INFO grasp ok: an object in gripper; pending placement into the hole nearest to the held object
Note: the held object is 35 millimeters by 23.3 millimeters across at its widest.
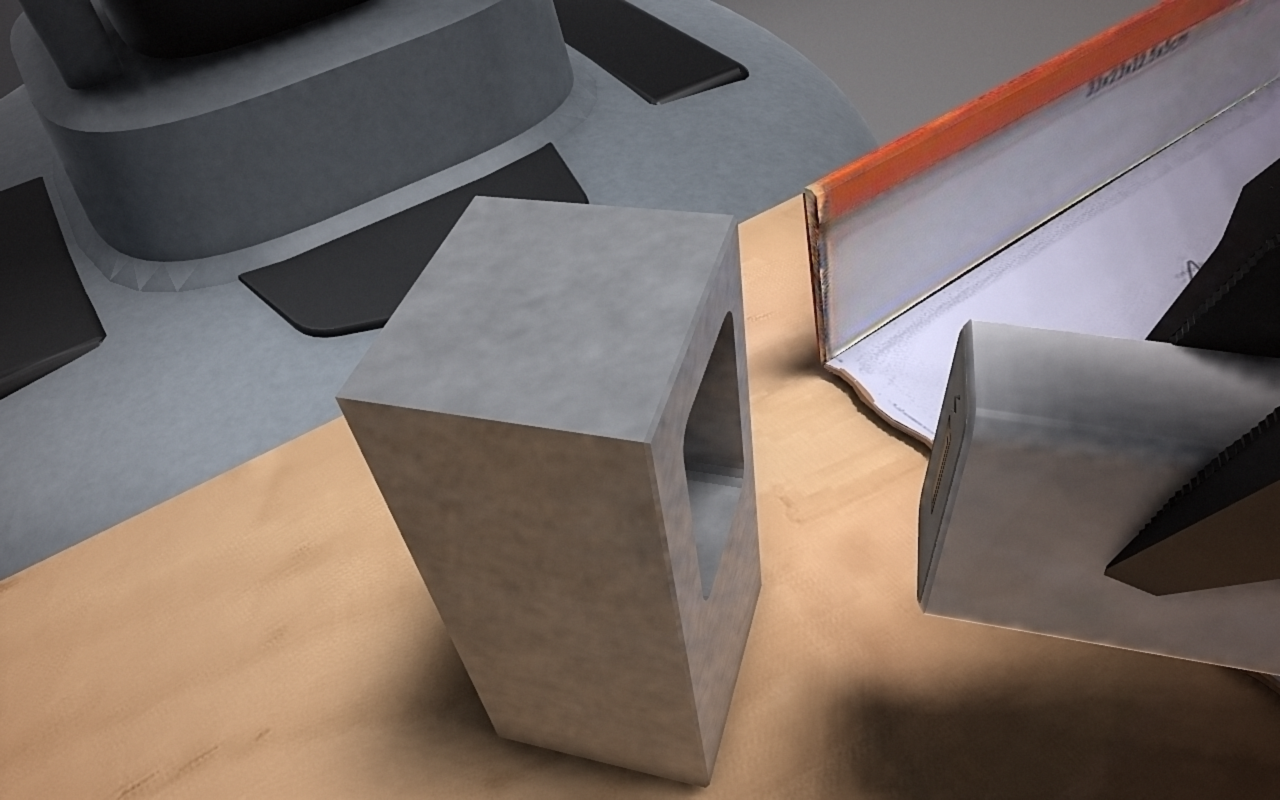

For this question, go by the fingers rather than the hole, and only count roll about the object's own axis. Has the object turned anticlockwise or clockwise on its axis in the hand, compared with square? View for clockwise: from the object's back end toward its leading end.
Clockwise
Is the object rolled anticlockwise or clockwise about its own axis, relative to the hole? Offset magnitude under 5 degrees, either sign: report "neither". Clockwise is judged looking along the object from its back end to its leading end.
Clockwise
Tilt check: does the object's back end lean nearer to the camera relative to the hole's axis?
No
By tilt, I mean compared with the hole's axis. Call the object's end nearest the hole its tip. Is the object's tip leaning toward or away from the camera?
It's leaning toward the camera.
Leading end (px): [938, 467]
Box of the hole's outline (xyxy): [680, 298, 745, 611]
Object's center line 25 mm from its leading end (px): [1142, 498]
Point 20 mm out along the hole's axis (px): [863, 482]
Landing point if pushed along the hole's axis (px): [720, 437]
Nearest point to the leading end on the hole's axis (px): [934, 493]
